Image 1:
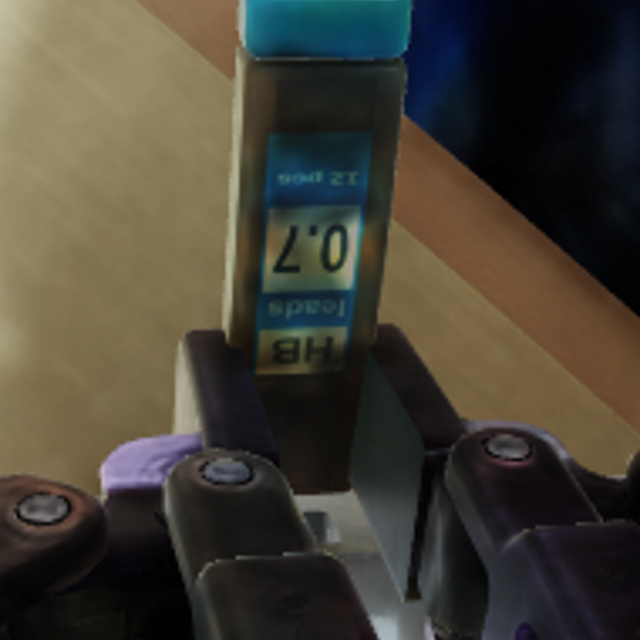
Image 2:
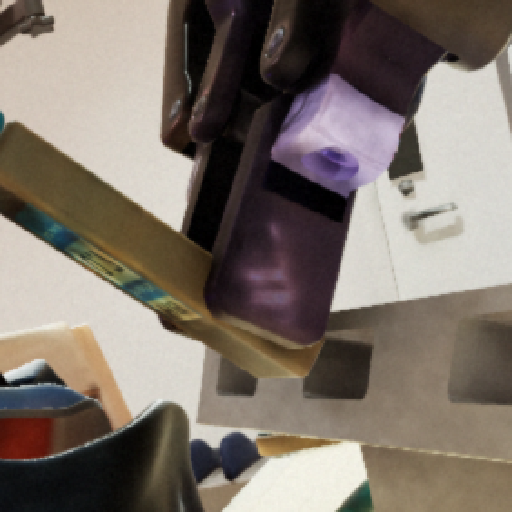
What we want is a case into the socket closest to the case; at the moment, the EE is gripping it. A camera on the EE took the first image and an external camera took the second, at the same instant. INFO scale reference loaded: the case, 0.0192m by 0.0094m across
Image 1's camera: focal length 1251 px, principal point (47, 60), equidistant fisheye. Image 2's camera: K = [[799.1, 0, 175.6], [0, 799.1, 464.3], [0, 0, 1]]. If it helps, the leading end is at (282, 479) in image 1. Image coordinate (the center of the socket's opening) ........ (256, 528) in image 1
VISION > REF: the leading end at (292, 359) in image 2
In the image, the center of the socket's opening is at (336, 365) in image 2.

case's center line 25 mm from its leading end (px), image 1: (297, 335)
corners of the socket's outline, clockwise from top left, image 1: (172, 513), (326, 510), (344, 543), (179, 547)
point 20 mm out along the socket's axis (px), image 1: (262, 396)
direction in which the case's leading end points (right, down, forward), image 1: [0.02, 0.93, 0.38]
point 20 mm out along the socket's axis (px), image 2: (242, 349)
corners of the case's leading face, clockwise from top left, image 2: (278, 340), (331, 334), (308, 379), (258, 381)
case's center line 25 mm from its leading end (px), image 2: (188, 289)
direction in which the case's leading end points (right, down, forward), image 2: [0.81, 0.45, 0.37]
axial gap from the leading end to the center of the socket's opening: 8 mm
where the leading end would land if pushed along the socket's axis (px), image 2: (327, 364)
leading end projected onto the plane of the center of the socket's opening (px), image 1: (279, 528)
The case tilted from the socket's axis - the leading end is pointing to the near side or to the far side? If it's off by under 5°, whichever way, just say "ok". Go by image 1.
far side
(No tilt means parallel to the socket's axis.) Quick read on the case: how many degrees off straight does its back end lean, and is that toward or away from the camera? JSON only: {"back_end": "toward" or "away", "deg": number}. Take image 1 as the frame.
{"back_end": "toward", "deg": 21.5}
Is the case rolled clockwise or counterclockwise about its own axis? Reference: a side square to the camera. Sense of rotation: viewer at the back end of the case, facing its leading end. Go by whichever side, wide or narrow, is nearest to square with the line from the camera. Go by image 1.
counterclockwise
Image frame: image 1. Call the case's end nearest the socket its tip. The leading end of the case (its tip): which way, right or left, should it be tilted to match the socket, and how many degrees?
Right, 2.4°
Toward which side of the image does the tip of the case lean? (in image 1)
Left
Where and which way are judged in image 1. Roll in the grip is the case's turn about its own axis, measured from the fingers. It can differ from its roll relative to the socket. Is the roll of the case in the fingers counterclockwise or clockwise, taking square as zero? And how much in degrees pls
0.8° clockwise
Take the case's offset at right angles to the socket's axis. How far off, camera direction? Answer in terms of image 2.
3 mm too far from the camera.
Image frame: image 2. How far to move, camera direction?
3 mm toward the camera.
